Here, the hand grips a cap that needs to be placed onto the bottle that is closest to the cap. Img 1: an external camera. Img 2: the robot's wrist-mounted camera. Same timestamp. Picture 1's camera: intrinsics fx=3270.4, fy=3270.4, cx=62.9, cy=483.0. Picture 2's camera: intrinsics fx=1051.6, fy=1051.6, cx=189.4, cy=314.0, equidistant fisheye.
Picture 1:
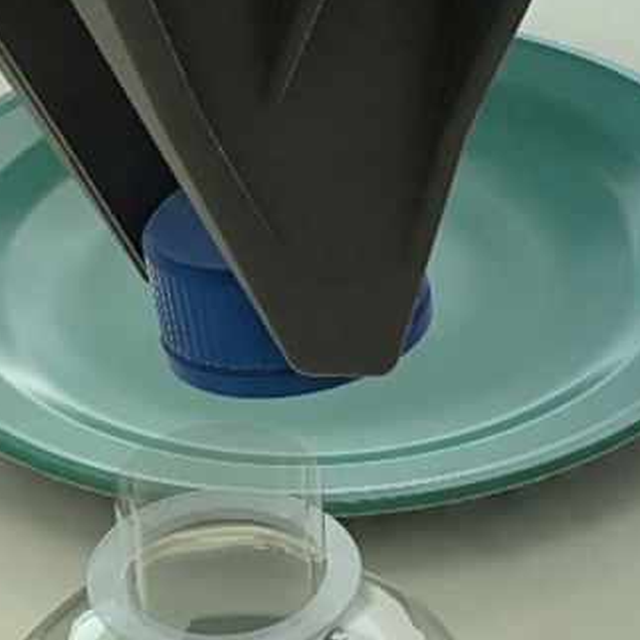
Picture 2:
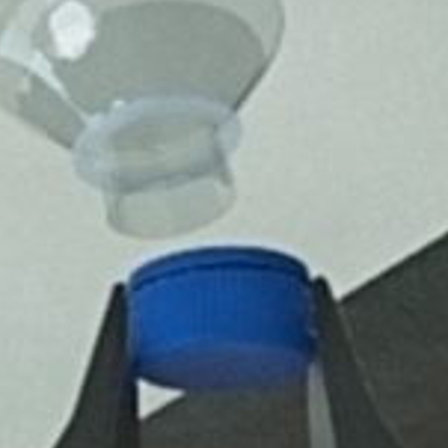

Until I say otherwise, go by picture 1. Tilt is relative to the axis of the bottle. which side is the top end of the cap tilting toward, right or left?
left

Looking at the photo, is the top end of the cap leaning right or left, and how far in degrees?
Left, 7.4°

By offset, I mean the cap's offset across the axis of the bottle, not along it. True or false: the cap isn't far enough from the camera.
False

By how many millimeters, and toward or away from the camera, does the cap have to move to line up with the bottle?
1.0 mm toward the camera.

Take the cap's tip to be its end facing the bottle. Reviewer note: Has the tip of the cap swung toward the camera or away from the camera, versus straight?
The tip has swung 6.6° toward the camera.

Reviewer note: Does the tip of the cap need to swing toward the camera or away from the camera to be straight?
The tip needs to swing 6.6° away from the camera.

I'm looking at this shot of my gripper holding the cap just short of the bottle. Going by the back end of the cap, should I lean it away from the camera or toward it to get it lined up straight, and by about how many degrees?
Toward the camera, 6.6°

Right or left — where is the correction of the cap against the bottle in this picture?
Left
